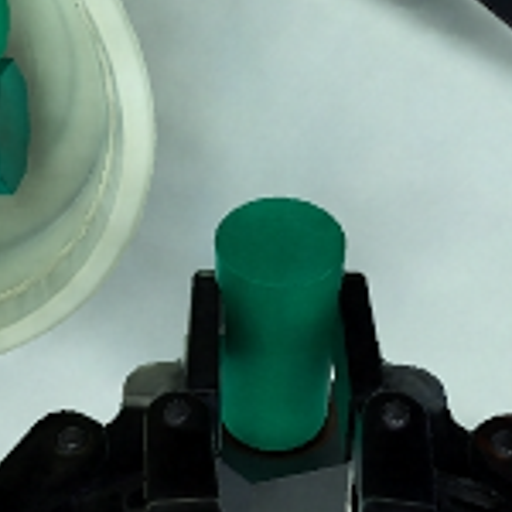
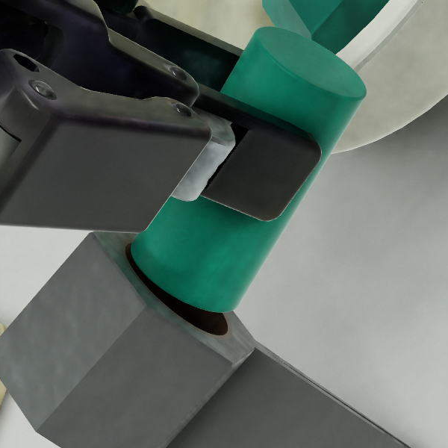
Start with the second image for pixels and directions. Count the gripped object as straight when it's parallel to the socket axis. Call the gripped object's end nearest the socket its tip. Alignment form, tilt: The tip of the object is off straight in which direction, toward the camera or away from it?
The tip is off straight by 7° away from the camera.
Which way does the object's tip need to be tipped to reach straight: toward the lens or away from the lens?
Toward the lens, by 7°.
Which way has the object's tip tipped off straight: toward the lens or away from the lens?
Away from the lens, by 7°.
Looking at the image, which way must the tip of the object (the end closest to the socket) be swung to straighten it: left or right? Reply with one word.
left
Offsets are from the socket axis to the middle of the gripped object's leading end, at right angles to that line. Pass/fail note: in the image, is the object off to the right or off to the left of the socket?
Off to the left
